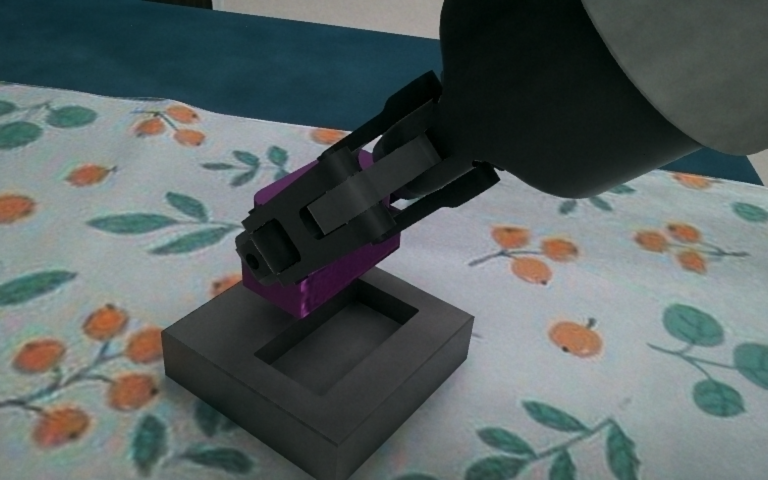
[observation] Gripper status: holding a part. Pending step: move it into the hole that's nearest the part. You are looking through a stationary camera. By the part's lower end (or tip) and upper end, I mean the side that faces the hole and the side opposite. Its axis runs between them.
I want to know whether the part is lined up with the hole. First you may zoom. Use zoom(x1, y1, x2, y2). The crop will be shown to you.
zoom(200, 160, 490, 450)
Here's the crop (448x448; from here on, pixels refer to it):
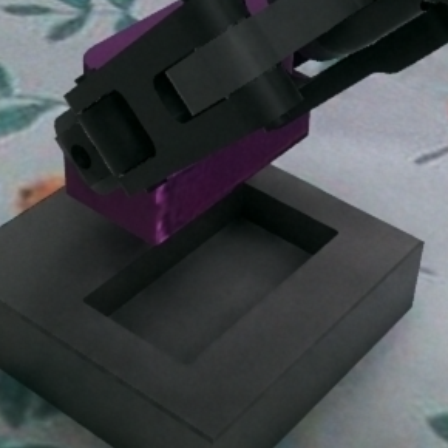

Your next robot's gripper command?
Move the part 8.0 mm right and 21.8 mm closer to the camera. Then slide it straight in.
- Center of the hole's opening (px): (216, 264)
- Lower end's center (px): (192, 162)
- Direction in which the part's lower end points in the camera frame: [-0.05, 0.82, 0.57]
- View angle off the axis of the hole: 48°
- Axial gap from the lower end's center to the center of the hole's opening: 16.8 mm
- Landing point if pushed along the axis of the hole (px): (189, 211)
